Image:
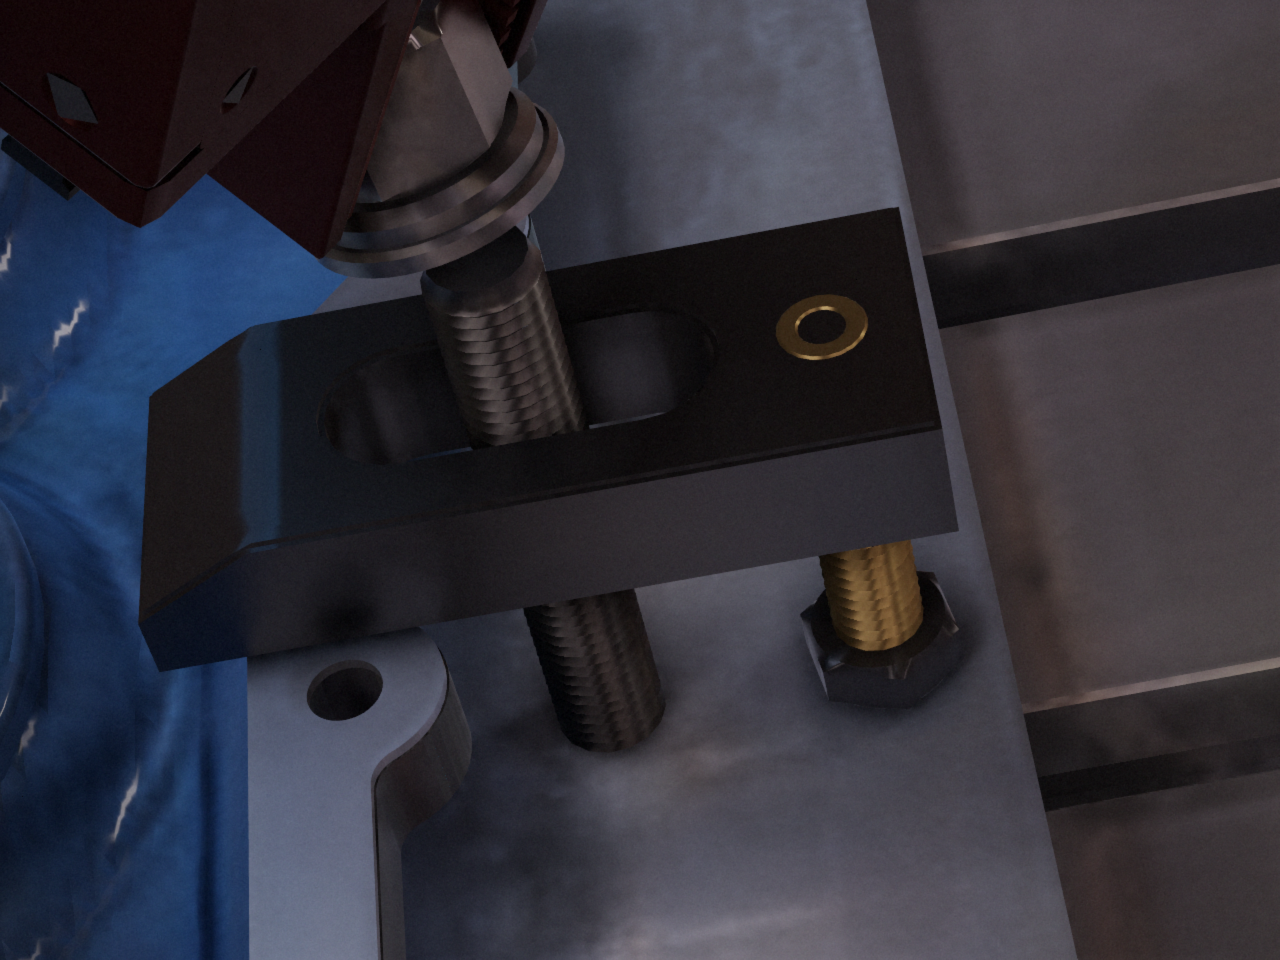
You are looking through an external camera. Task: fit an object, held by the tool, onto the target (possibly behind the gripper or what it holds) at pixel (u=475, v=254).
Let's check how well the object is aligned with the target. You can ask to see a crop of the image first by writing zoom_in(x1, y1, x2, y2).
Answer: zoom_in(100, 20, 560, 480)
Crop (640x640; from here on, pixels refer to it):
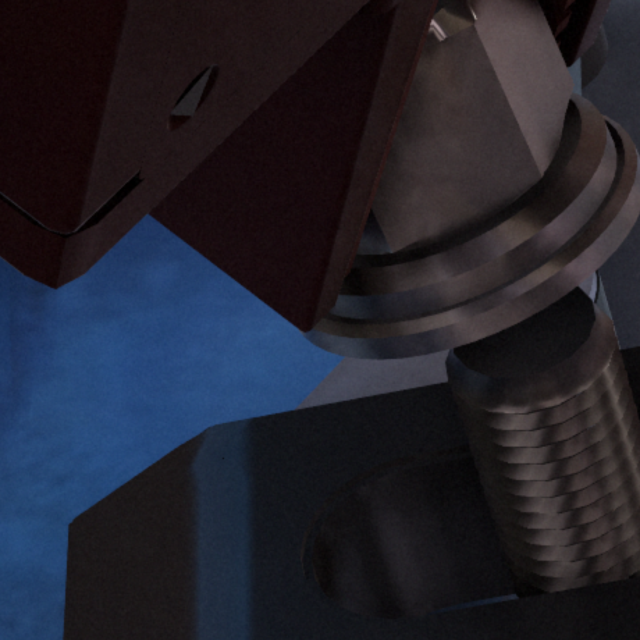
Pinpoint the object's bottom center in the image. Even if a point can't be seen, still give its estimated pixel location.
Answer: (467, 240)
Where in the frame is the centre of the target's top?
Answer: (522, 326)
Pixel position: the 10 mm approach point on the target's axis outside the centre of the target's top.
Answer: (496, 238)
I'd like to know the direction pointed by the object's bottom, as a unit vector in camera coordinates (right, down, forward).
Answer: [0.33, 0.75, 0.58]
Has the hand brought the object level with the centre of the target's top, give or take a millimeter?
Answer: no
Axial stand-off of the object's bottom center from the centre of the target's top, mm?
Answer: 8.8 mm
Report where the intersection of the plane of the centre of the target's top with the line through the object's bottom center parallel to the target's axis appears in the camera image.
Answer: (490, 316)
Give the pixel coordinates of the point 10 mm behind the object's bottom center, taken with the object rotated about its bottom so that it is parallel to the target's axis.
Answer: (439, 149)
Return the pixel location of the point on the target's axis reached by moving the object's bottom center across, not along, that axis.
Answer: (499, 249)
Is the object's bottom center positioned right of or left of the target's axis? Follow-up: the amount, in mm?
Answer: left, 2.4 mm
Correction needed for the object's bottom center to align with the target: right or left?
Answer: right
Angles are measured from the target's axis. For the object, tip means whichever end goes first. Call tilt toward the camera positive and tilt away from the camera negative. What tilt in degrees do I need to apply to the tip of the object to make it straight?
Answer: -10°
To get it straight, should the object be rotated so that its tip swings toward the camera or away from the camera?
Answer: Away from the camera
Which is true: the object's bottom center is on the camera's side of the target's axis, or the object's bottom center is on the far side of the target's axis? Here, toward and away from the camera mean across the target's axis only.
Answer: far side
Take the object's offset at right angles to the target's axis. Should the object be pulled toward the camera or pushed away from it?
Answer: pulled
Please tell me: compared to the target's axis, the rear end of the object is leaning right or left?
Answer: left
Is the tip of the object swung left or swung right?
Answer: It's swung right.
